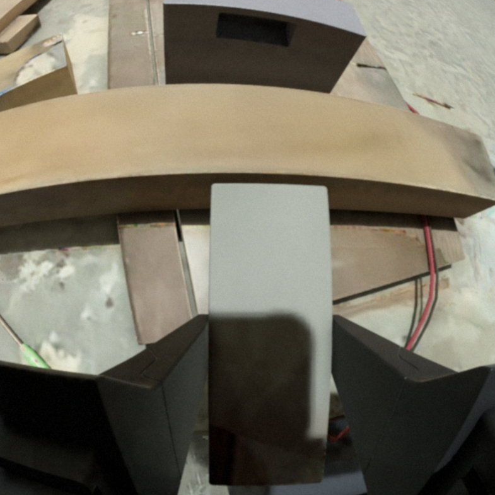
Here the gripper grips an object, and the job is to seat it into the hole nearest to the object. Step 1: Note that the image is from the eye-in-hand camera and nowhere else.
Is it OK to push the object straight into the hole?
Not yet. Swing the object's tail end 2 degrees toward the viewer, pivoting on its leading end. Twist it 10 degrees clockwise, as seen from its tail end. Move the object 0.5 mm away from the viewer. Then slide it straight in.

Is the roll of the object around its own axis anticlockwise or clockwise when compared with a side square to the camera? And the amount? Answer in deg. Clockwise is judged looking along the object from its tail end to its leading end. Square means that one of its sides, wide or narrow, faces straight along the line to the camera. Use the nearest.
5 degrees clockwise

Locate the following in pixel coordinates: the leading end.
[268, 192]

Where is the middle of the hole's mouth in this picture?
[255, 29]

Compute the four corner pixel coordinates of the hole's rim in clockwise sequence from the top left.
[218, 12], [297, 23], [288, 47], [215, 37]

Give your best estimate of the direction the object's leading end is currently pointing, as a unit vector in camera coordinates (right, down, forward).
[0.01, -1.00, 0.09]

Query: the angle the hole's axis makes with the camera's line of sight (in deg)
35

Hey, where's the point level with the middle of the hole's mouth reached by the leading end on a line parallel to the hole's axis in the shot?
[256, 28]

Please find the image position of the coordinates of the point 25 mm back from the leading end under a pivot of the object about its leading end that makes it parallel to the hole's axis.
[270, 255]

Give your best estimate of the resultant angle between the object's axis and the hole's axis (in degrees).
3
